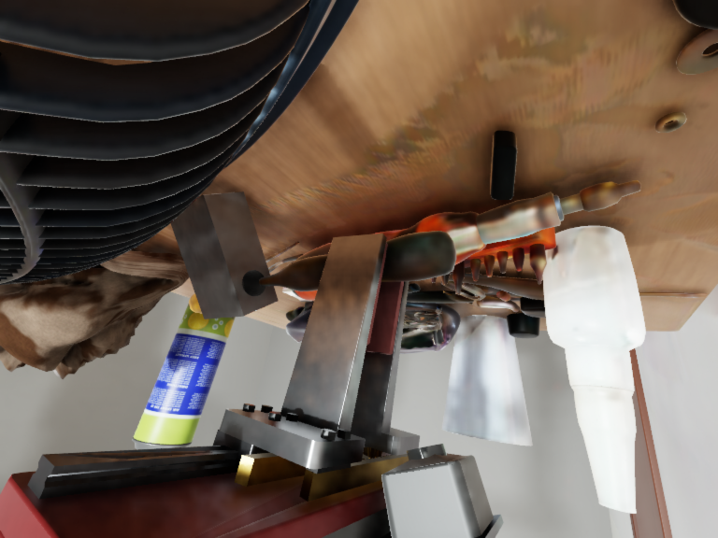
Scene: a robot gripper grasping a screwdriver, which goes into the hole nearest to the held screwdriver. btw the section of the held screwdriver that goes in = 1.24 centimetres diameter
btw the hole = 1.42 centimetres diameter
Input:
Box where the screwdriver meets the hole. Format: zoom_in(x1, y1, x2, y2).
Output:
zoom_in(220, 240, 330, 350)
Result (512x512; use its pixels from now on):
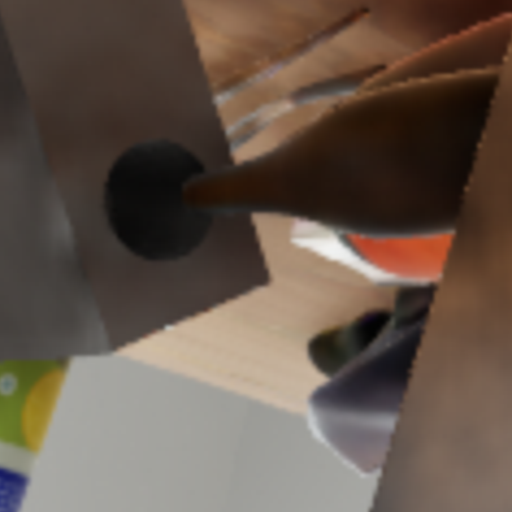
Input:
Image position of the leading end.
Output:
[191, 196]
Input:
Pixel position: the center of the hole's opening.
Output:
[161, 200]
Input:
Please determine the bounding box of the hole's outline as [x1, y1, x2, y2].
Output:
[104, 139, 214, 261]
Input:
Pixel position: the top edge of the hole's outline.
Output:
[149, 139]
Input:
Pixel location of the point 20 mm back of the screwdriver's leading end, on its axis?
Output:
[319, 175]
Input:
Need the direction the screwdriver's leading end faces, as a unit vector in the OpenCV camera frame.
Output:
[-0.86, 0.14, 0.48]
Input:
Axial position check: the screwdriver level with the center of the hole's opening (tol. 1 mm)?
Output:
Yes
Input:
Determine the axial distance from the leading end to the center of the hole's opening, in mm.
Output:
0.2
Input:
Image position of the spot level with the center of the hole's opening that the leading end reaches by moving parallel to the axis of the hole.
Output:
[190, 196]
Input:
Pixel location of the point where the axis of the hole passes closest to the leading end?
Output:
[162, 200]
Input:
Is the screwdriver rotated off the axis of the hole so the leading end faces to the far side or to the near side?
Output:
Near side
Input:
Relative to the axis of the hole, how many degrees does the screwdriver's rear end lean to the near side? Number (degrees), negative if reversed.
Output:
-10.1
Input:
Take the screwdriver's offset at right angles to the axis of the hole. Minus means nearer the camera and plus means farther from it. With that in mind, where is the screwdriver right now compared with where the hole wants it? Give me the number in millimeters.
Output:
+3.9 mm
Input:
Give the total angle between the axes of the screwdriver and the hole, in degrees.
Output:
10.1
